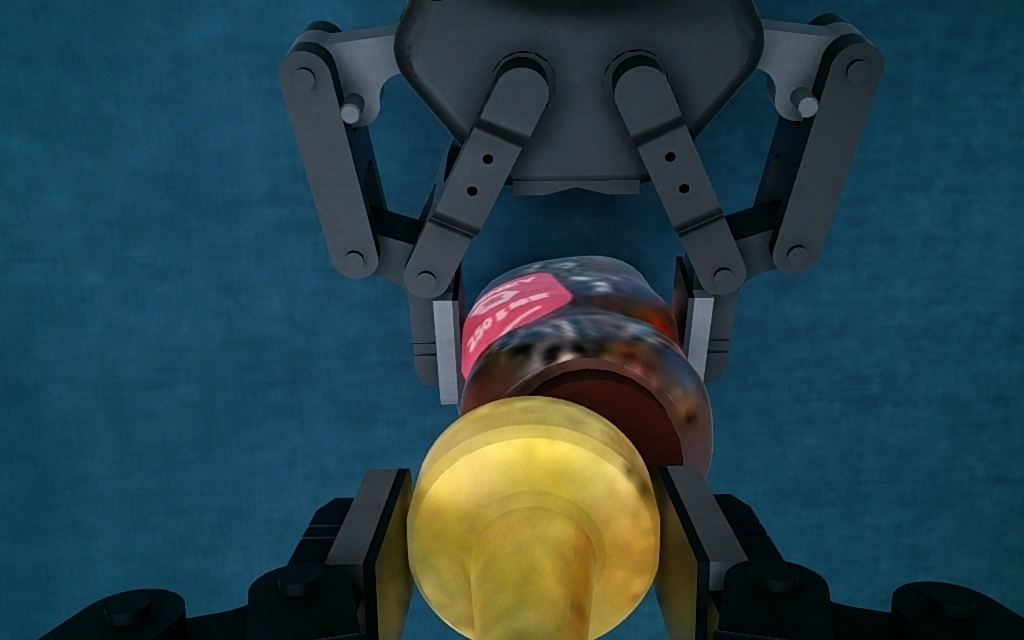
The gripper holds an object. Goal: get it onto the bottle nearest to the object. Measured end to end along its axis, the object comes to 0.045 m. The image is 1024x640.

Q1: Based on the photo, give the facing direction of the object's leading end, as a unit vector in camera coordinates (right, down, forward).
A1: [0.02, -0.26, 0.96]
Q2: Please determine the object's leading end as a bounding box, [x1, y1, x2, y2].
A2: [415, 393, 652, 610]
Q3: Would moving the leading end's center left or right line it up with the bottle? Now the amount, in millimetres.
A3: right, 12.5 mm
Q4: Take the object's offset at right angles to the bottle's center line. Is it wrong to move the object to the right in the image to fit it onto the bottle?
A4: No
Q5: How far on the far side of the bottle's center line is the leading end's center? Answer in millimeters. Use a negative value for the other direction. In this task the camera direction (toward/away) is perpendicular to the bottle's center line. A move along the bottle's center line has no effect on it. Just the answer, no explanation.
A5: -4.9
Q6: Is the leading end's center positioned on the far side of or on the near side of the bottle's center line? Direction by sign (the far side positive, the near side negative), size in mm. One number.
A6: -4.9
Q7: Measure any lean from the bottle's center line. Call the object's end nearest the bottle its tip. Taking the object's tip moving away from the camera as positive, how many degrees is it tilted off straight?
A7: -4°
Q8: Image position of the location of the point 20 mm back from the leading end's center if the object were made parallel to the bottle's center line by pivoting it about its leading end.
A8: (535,558)
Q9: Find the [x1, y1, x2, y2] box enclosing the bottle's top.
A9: [504, 380, 682, 548]
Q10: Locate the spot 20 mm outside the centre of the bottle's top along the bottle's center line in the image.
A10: (603,505)
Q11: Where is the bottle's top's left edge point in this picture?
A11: (504,479)
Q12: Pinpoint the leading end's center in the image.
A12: (532,505)
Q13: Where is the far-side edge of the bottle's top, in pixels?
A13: (605,548)
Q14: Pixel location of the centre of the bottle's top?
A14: (593,466)
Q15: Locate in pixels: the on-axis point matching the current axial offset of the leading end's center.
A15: (607,521)
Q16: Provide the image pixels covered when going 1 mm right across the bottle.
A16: 4.9
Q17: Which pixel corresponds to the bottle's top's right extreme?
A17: (682,453)
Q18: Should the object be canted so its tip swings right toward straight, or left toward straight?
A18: Left
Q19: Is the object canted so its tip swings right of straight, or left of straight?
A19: Right
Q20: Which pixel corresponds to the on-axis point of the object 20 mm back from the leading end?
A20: (533,565)
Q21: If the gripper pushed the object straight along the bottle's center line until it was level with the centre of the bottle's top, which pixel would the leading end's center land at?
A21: (529,453)
